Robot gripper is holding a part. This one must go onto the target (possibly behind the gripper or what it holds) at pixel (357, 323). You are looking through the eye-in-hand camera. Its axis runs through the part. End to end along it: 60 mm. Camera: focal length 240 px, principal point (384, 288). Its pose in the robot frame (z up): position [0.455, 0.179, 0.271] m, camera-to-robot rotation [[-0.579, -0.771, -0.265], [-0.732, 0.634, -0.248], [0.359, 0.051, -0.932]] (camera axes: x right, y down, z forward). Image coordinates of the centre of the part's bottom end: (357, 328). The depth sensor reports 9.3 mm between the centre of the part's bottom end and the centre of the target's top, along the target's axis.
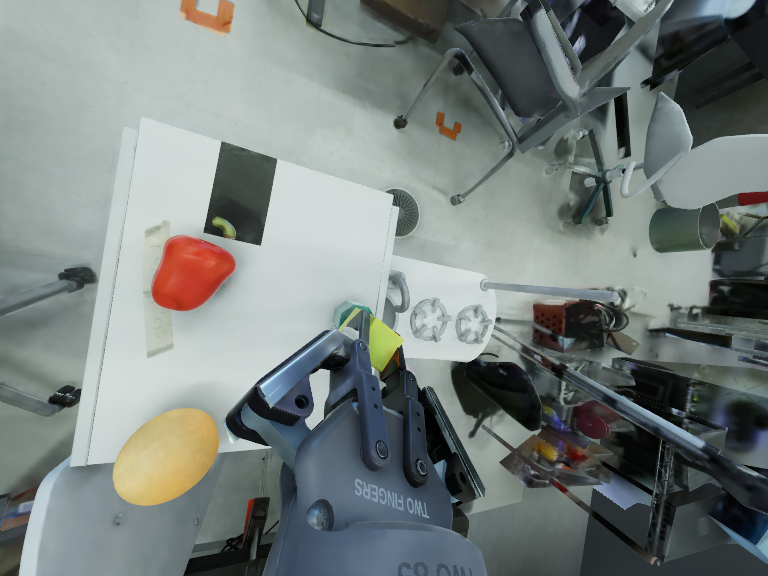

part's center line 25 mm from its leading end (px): (365, 334)
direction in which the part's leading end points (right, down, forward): [-0.36, -0.05, 0.93]
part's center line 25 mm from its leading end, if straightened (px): (365, 334)
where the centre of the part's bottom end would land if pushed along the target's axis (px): (355, 326)
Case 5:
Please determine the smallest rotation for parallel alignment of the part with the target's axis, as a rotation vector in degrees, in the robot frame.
[0, 0, 0]
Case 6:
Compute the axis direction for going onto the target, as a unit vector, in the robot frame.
[0.00, 0.00, -1.00]
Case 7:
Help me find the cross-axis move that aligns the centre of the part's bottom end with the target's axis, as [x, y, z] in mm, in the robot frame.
[0.4, -3.7, 0.0]
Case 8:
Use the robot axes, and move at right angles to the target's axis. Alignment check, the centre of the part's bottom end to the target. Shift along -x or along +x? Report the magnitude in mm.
0 mm
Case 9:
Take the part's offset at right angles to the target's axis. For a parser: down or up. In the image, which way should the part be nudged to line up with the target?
up
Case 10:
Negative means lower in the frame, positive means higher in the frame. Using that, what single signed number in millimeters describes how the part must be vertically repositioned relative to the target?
+3 mm
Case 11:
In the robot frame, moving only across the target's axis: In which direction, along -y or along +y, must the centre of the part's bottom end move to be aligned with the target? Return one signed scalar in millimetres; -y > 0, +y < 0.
+4
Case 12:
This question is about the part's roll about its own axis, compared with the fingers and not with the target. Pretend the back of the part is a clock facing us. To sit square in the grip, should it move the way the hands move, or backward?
It should move backward, 5°.
